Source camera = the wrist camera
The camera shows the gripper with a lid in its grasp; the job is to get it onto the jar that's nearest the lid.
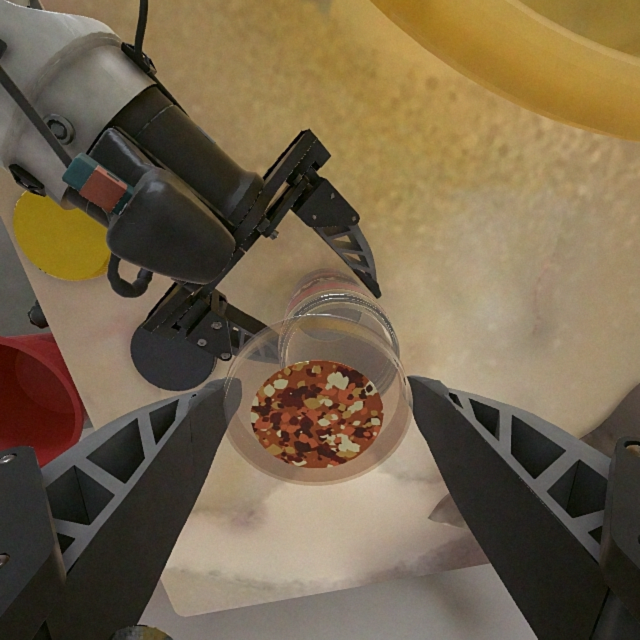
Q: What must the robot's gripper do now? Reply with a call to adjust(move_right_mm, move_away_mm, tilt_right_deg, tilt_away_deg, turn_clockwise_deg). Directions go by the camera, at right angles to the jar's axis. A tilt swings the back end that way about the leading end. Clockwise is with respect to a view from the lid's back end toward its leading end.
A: adjust(11.9, 4.5, 1, -7, 0)
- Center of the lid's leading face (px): (316, 396)
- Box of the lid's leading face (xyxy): [226, 312, 406, 464]
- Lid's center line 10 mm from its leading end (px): (317, 414)
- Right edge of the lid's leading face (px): (406, 384)
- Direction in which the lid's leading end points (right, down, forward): [-0.03, -0.38, 0.92]
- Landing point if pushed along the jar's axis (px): (314, 357)
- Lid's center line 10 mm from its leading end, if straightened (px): (317, 411)
